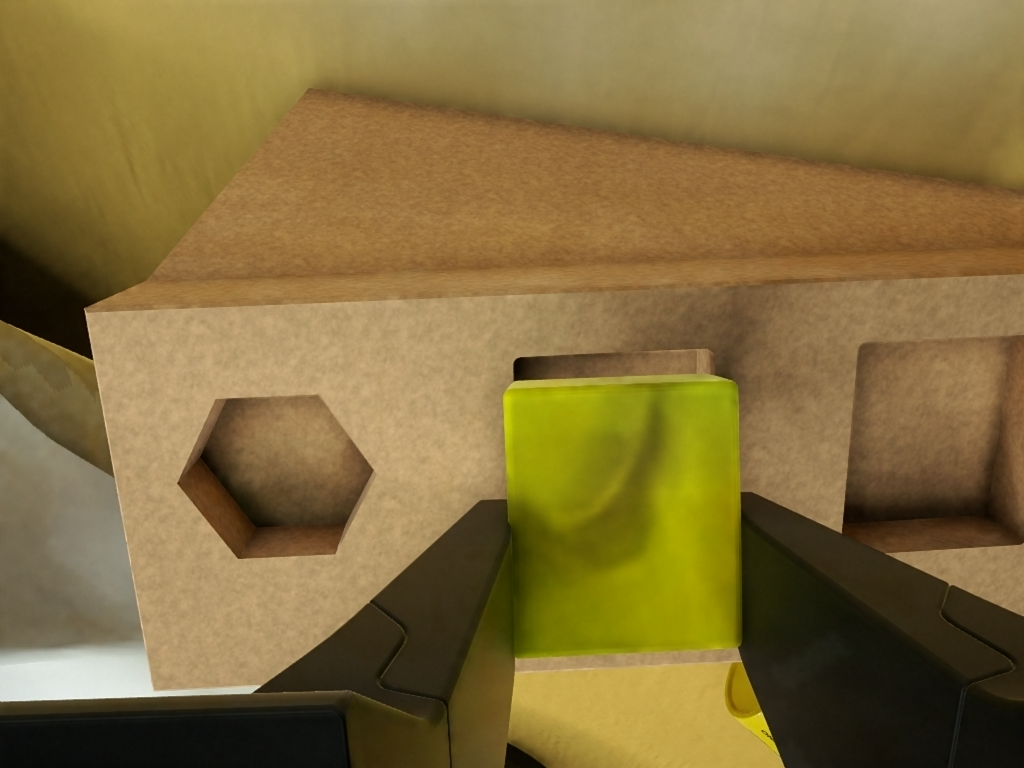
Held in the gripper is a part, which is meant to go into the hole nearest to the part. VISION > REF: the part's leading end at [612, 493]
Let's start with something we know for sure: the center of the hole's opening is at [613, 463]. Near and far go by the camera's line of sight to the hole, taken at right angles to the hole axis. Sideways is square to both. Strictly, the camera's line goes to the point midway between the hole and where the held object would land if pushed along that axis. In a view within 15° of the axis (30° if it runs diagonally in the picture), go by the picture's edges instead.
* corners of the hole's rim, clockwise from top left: [511, 356], [715, 348], [708, 561], [519, 571]
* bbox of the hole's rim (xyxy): [511, 348, 715, 571]
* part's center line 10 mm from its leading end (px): [621, 511]
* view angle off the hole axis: 23 degrees
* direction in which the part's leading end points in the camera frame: [0.00, -0.10, 1.00]
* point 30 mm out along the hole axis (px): [652, 561]
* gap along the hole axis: 10 mm
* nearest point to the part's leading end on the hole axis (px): [624, 490]
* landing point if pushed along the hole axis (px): [602, 466]
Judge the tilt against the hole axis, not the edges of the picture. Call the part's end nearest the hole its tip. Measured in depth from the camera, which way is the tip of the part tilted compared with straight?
Away from the camera
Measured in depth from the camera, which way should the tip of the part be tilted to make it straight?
Toward the camera
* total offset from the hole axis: 2 mm
